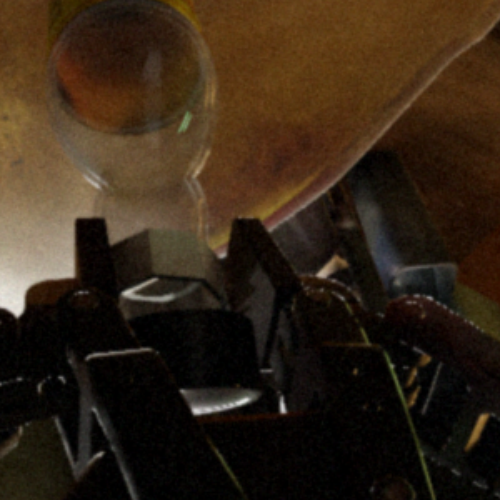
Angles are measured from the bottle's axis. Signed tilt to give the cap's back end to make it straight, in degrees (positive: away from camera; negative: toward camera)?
-18°
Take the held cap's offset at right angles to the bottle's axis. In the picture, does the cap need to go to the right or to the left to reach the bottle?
It needs to go to the left.
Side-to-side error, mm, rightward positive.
2.7 mm
